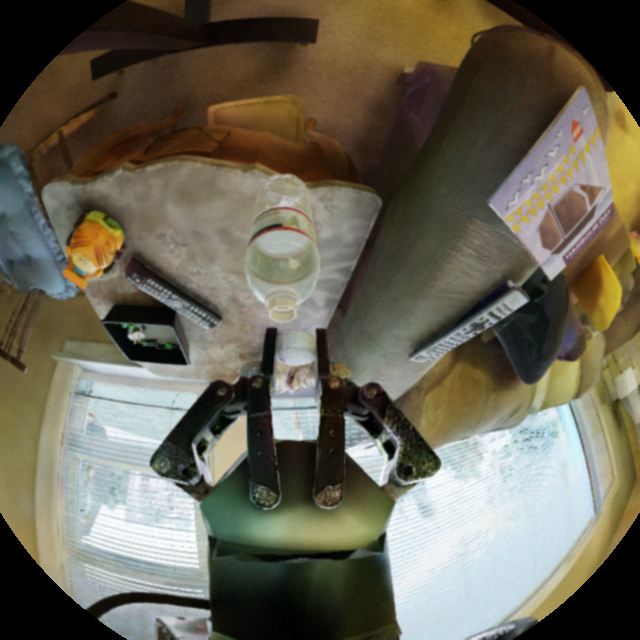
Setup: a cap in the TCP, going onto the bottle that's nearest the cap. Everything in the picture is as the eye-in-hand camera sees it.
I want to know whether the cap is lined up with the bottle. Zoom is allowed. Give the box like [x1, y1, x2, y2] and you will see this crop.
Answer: [210, 280, 330, 400]
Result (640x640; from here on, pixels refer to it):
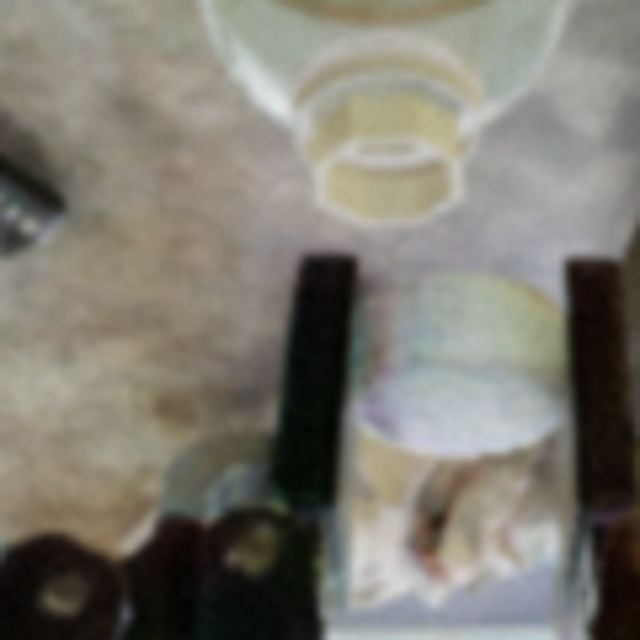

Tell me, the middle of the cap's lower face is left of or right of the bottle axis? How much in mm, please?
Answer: 8 mm right

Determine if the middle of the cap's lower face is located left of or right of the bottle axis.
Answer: Right

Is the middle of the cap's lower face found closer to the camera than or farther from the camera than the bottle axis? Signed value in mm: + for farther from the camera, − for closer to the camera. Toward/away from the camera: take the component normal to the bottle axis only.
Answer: -10

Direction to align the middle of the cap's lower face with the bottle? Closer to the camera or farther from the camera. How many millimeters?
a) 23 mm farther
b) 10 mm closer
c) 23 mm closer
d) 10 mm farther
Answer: d

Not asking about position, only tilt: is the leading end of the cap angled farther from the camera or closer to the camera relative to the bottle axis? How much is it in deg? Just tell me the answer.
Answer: 1° closer

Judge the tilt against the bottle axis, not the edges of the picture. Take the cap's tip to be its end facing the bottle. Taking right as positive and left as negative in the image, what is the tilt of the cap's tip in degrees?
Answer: 4°

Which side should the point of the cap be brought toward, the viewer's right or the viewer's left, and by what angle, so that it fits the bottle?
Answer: The viewer's left, 4°

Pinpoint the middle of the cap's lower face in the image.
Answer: (457, 330)

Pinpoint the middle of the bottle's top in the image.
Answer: (388, 184)

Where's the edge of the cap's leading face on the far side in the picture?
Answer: (457, 382)

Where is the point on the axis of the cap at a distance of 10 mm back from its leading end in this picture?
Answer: (456, 406)

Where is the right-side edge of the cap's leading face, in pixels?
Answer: (570, 331)

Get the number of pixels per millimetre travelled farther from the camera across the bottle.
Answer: 4.4

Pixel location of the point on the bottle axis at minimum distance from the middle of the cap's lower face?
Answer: (392, 373)
